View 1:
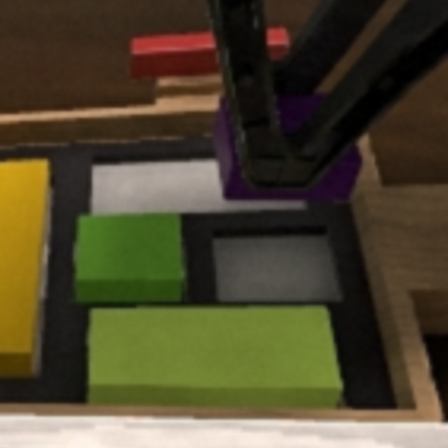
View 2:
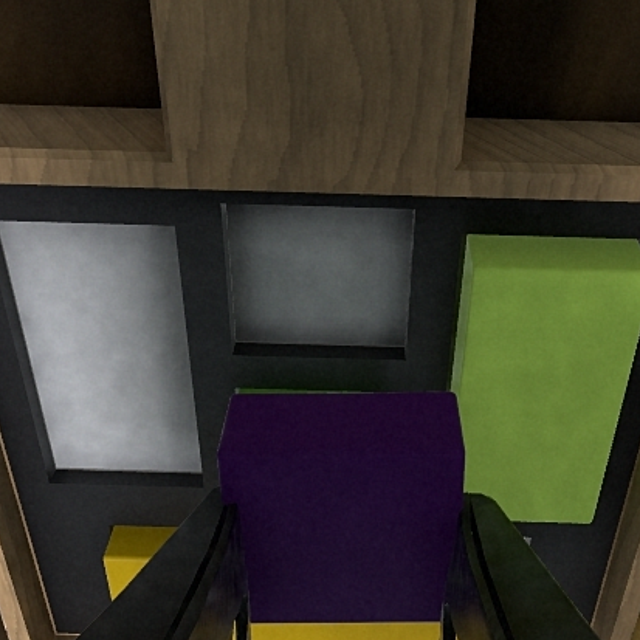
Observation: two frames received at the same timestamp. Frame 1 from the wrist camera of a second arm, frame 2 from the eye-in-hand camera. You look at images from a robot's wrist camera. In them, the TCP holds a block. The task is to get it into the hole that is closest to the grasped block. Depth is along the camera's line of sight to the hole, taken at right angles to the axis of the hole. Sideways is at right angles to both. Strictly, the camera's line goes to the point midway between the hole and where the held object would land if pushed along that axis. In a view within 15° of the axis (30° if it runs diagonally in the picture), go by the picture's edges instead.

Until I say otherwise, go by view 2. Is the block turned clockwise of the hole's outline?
No.
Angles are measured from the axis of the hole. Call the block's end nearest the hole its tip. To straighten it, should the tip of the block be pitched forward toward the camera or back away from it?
The tip should be pitched forward toward the camera.
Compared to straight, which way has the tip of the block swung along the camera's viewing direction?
Away from the camera
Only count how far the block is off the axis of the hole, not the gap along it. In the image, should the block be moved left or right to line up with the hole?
Left
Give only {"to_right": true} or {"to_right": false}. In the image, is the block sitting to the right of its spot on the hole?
{"to_right": true}
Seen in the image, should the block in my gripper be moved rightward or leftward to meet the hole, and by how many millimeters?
Leftward, 6 mm
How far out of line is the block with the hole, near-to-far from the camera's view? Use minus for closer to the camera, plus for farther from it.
+4 mm
